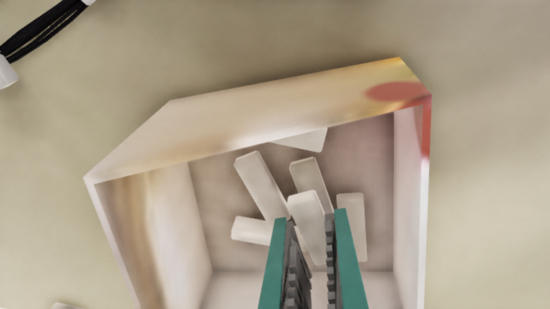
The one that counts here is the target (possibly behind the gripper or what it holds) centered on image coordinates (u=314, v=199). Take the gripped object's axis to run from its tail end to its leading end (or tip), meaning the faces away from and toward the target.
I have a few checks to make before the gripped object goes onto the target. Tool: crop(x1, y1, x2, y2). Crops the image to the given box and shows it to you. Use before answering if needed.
crop(240, 130, 400, 290)
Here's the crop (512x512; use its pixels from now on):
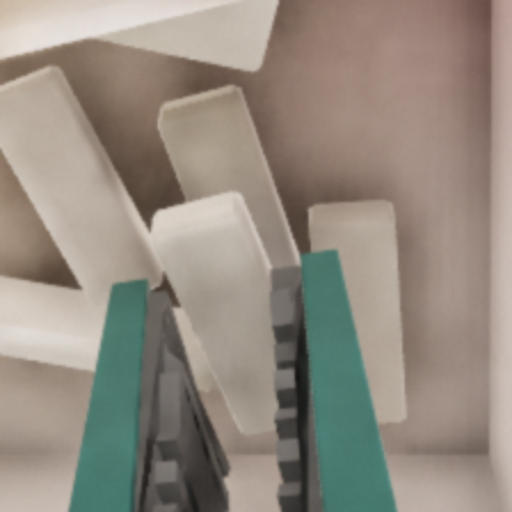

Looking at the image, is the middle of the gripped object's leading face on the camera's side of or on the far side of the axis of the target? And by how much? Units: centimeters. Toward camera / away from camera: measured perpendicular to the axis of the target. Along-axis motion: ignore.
Far side, 0.37 cm

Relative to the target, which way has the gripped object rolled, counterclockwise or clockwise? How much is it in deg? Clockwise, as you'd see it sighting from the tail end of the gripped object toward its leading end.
Counterclockwise, 1.1°

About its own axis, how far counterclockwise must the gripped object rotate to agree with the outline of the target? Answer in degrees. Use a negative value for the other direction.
-1.1

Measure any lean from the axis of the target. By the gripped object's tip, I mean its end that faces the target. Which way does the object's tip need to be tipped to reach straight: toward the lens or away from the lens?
Away from the lens, by 5.0°.

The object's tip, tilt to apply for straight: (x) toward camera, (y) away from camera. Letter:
y
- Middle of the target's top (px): (236, 222)
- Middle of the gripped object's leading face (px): (240, 302)
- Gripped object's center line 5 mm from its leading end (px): (241, 332)
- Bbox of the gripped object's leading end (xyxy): [151, 185, 323, 405]
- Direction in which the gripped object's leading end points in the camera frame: [0.09, -0.52, 0.85]
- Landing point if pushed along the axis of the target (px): (242, 247)
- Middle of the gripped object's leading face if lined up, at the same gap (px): (235, 276)
